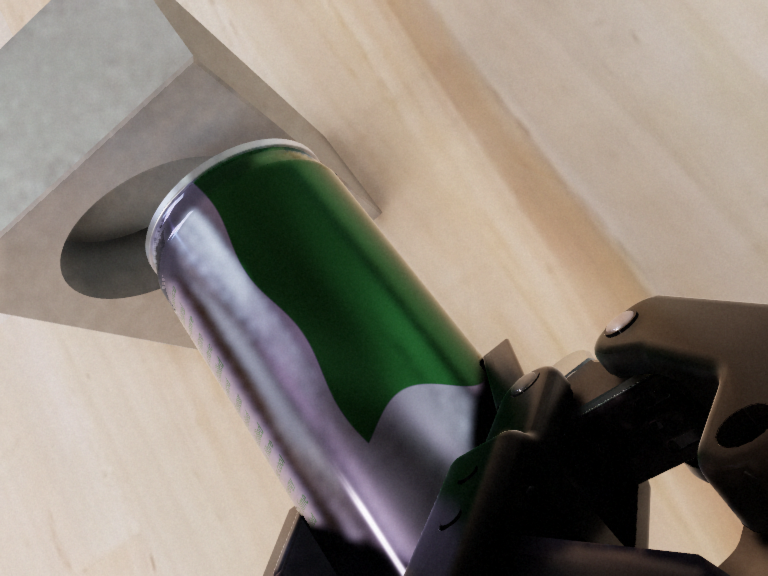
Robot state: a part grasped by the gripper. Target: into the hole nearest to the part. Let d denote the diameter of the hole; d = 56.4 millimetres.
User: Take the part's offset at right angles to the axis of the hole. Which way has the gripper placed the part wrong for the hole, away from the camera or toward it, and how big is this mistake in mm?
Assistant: Toward the camera, 9.3 mm.
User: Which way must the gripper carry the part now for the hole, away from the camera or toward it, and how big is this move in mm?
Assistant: Away from the camera, 9.3 mm.
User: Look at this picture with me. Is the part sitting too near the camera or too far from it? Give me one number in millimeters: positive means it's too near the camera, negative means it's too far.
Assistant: +9.3 mm
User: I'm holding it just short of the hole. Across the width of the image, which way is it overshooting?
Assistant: To the right.
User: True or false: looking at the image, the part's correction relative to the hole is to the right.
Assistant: False
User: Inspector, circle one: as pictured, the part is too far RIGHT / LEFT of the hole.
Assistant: Right
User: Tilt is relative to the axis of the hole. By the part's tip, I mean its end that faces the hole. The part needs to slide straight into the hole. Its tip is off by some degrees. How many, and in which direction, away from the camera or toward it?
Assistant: 4 degrees, away from the camera.
